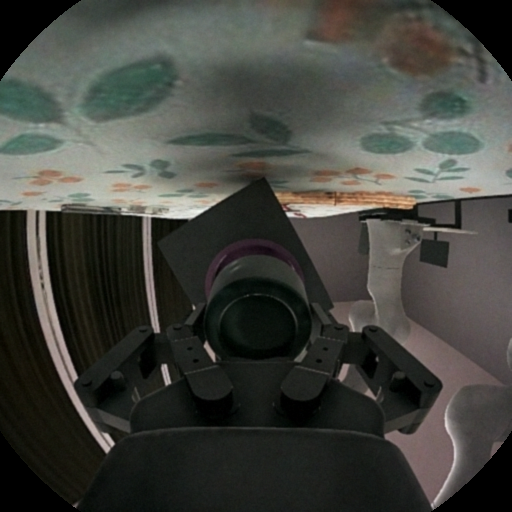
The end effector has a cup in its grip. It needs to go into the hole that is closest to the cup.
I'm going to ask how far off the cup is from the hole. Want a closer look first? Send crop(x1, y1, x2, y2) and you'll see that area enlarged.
crop(190, 210, 340, 360)
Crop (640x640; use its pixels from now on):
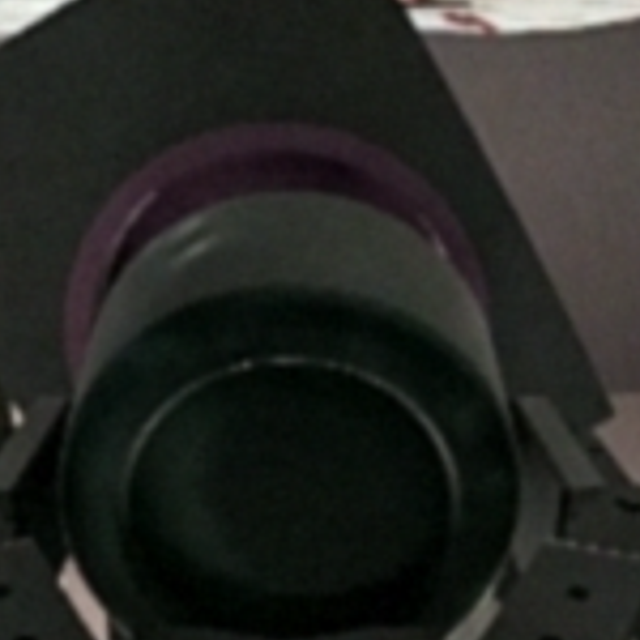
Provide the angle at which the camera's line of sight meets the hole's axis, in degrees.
17 deg
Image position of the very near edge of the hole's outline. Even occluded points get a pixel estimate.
(286, 149)
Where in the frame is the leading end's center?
(290, 396)
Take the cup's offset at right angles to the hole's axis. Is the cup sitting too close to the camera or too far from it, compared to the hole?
Too far
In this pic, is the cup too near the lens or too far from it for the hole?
Too far
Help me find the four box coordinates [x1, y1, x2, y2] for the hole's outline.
[90, 149, 463, 508]
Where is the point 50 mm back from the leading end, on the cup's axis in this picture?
(289, 523)
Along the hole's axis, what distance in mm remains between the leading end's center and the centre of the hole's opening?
Can't tell exactly from this far: about 15 to 35 mm. A closer look would help.
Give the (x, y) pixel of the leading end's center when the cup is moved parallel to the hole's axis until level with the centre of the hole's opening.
(291, 359)
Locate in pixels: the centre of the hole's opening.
(275, 339)
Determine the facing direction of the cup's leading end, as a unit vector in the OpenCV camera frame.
[0.01, -0.14, 0.99]
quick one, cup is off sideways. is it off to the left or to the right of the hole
to the right
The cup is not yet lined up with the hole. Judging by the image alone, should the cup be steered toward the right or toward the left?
Toward the left
